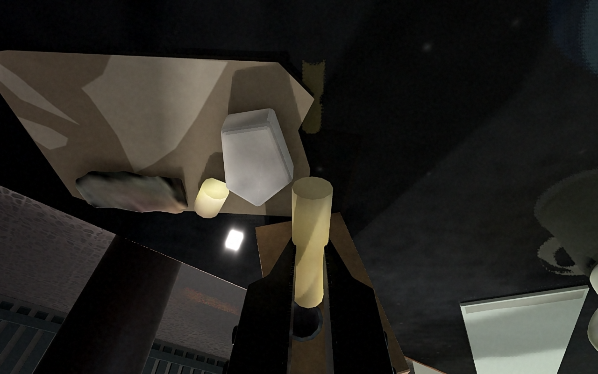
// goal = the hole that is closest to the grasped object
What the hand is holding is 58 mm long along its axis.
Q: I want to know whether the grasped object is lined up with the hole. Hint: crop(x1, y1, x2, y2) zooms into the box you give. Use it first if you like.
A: crop(220, 210, 370, 360)
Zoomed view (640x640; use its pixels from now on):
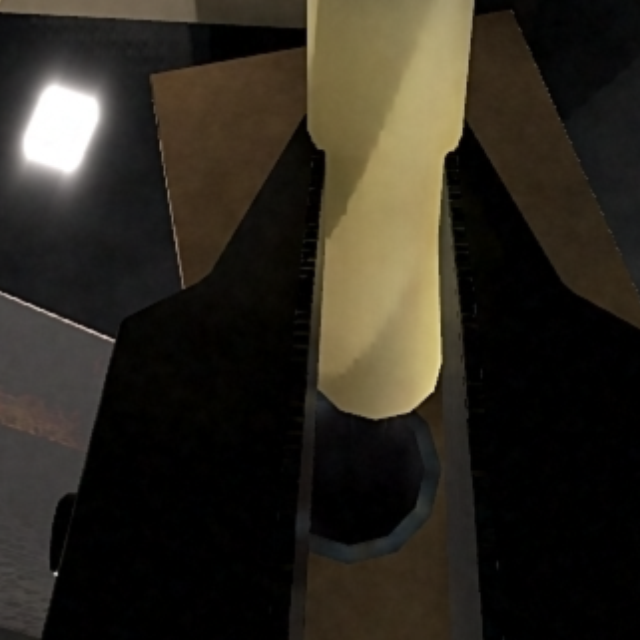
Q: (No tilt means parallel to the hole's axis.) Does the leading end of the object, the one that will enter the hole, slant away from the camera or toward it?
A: toward
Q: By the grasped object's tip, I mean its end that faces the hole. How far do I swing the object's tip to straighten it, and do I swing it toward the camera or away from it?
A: 10°, away from the camera
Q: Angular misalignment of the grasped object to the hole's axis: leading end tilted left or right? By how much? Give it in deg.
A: right, 1°
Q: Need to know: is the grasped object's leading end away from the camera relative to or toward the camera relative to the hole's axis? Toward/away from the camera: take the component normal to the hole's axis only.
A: away
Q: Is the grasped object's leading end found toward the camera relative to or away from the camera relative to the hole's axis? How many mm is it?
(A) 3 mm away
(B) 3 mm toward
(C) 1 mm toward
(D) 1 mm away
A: A
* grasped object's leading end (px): (375, 359)
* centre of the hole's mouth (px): (350, 466)
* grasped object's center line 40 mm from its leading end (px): (387, 75)
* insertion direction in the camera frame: [-0.01, 0.72, 0.70]
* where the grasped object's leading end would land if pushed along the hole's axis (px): (370, 442)
